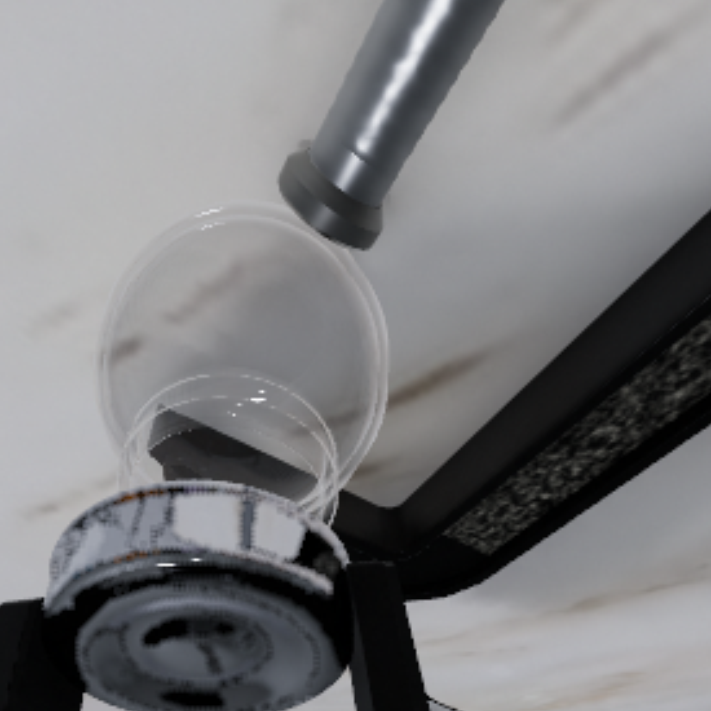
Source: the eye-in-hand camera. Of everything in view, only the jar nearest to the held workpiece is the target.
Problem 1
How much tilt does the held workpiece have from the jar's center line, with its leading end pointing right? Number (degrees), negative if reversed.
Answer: -4

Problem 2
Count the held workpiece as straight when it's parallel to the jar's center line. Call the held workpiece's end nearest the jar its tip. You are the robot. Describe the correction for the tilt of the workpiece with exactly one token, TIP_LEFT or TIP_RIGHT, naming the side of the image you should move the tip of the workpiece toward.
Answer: TIP_RIGHT

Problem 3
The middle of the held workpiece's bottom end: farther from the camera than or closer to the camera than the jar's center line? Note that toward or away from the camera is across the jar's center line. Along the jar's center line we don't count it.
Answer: closer

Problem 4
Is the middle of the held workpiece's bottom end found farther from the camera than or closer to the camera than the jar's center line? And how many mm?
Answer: closer, 6.9 mm

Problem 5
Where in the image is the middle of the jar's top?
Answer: x=225, y=512

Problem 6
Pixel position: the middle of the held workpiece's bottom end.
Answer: x=202, y=592

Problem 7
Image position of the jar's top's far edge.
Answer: x=215, y=578

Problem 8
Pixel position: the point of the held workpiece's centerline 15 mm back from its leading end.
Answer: x=199, y=665

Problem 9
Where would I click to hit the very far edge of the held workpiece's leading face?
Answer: x=194, y=665

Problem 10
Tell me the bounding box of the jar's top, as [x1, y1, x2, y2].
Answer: [116, 417, 334, 579]

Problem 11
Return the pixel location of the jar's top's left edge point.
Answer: x=115, y=497

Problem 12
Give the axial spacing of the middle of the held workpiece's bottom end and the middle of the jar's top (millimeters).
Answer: 27.5 mm

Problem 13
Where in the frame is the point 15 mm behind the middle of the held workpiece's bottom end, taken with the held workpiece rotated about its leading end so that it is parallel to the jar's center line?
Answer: x=192, y=666

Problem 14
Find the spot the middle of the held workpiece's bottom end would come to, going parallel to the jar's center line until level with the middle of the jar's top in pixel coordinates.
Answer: x=216, y=486
